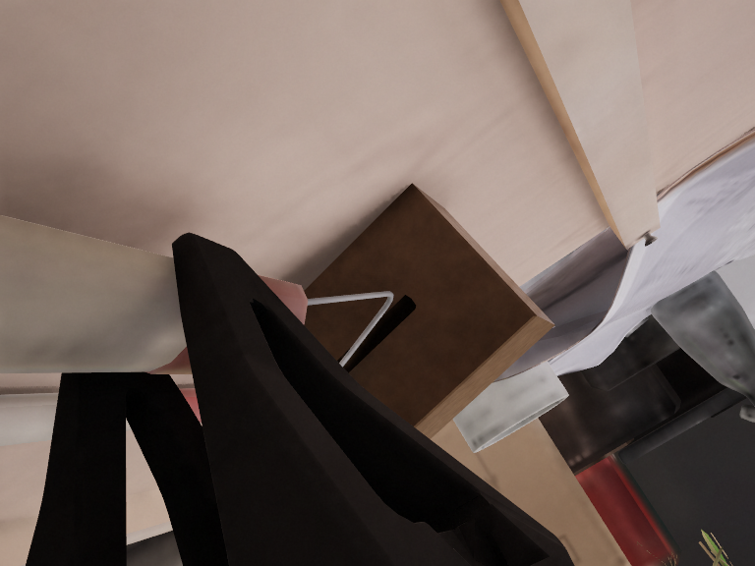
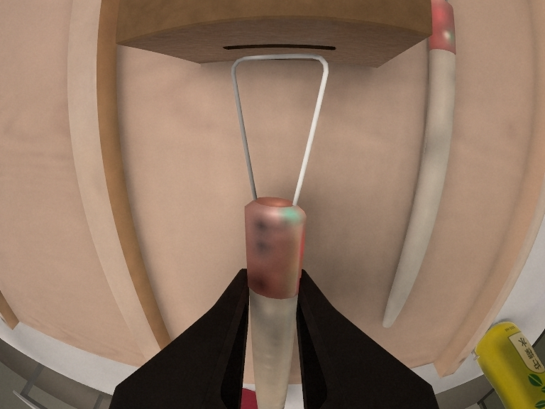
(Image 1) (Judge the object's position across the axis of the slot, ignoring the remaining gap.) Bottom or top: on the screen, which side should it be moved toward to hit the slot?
bottom
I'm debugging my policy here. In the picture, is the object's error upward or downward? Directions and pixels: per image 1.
Upward
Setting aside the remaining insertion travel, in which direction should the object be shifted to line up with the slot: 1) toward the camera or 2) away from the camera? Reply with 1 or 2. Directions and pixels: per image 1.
1
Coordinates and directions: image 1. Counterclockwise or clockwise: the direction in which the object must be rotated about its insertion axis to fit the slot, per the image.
clockwise
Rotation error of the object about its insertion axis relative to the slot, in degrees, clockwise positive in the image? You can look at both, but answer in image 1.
-8
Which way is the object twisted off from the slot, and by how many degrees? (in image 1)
Counterclockwise, 8°
